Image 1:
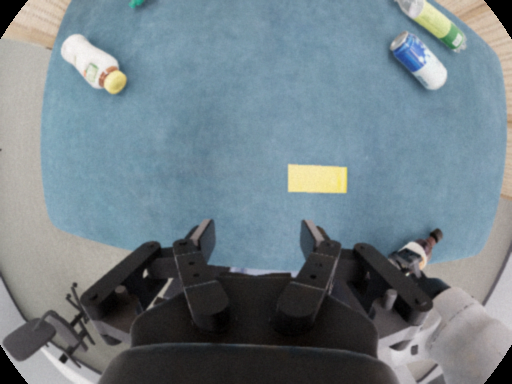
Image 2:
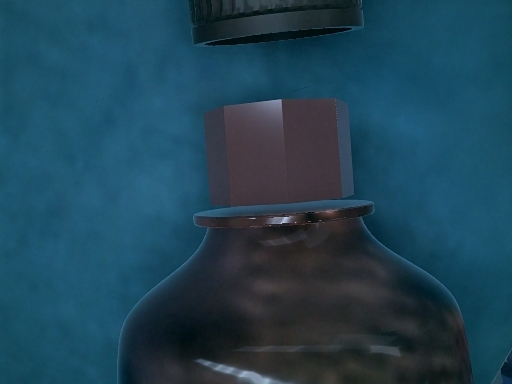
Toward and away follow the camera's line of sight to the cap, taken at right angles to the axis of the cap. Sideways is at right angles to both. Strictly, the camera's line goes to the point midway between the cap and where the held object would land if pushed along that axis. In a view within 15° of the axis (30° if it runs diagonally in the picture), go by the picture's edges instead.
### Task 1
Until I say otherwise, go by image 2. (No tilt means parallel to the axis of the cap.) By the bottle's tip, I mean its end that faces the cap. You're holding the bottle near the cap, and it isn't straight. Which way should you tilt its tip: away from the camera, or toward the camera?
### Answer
toward
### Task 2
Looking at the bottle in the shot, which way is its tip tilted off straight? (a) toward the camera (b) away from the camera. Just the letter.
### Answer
b
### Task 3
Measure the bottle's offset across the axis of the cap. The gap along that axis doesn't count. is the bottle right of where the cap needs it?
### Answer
no
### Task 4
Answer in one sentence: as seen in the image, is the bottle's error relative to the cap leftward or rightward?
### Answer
Its error is leftward.
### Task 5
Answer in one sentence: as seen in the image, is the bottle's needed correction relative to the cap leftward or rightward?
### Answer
Its needed correction is rightward.
